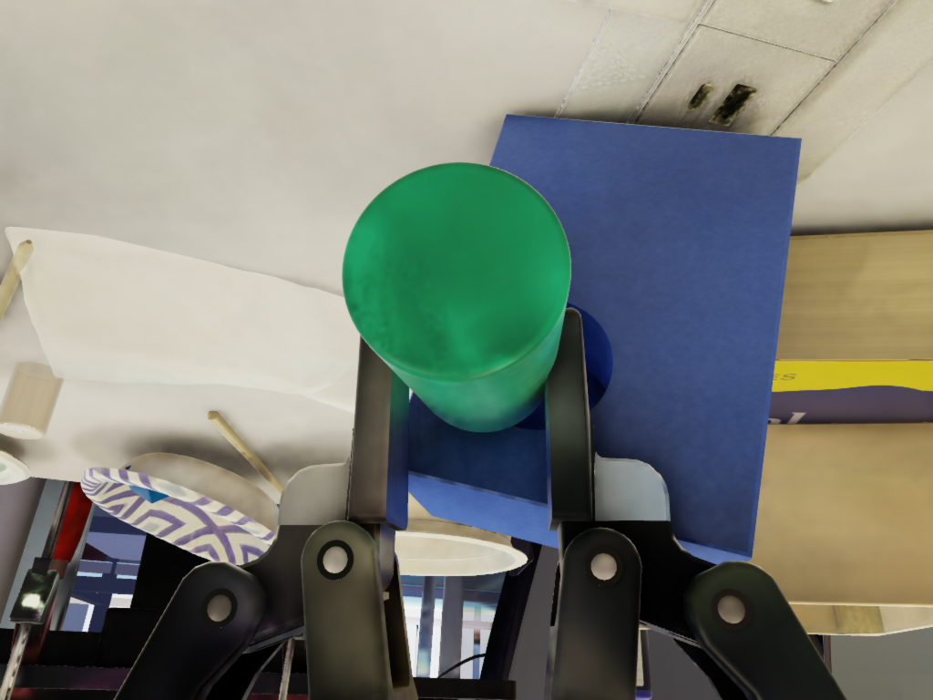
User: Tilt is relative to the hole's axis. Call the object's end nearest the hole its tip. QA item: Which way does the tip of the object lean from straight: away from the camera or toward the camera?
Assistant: The tip leans 14° away from the camera.
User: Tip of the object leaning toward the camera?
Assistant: No
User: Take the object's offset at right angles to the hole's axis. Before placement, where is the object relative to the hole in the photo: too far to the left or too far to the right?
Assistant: It's too far to the left.
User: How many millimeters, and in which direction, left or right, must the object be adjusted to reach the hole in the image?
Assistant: 11.5 mm, right
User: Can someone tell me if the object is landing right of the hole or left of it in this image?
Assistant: It's landing left of it.
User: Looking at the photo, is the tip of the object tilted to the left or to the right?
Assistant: To the left.
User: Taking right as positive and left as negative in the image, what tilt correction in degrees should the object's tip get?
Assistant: 2°
